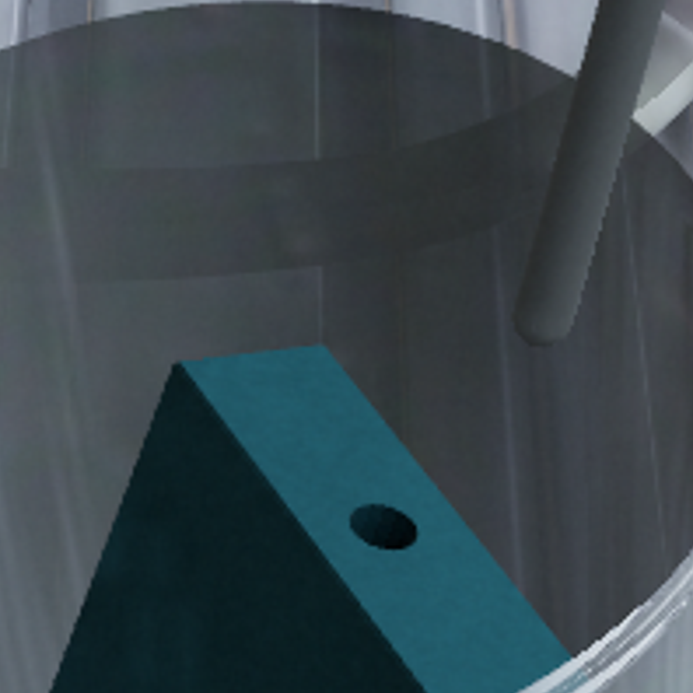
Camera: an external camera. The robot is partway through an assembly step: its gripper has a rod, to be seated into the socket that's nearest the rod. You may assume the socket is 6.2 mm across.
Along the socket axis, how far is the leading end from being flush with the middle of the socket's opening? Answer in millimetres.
22.8 mm

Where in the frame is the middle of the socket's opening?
[383, 527]

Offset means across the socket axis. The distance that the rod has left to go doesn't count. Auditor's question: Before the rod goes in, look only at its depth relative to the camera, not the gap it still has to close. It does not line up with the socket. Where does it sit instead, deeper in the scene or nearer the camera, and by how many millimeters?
Deeper in the scene, 0.8 mm

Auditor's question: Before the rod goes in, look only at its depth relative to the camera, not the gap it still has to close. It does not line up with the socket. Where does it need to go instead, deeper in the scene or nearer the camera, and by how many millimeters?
Nearer the camera, 0.8 mm

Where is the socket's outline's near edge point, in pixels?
[375, 547]

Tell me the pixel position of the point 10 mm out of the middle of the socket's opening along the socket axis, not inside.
[420, 438]

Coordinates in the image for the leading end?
[536, 341]

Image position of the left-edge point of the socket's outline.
[350, 514]

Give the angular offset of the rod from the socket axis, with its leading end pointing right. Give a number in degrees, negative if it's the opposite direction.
6

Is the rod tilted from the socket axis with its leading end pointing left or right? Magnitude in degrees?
6° right

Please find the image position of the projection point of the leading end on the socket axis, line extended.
[468, 321]

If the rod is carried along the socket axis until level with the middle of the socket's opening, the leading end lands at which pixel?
[450, 545]

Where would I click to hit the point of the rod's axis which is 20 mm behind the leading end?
[591, 144]

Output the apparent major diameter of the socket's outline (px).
71

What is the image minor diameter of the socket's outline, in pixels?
42
